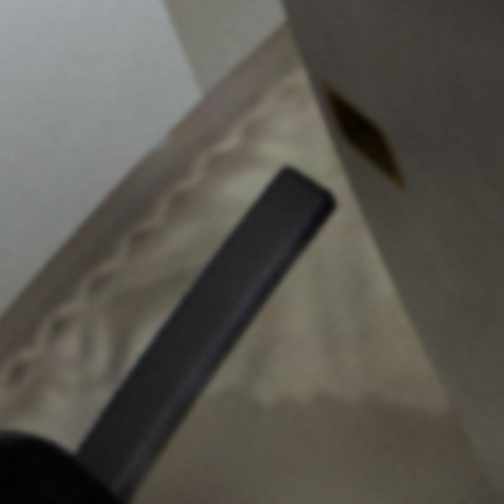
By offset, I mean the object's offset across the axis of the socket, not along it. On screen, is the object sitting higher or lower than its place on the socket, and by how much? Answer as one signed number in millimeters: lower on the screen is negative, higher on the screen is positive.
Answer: -1 mm
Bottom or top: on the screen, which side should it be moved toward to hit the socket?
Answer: top
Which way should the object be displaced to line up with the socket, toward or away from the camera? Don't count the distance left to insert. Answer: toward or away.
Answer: toward
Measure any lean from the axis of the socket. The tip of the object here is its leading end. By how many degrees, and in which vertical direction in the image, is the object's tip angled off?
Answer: 15.8° up
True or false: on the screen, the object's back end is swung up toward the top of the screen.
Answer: False
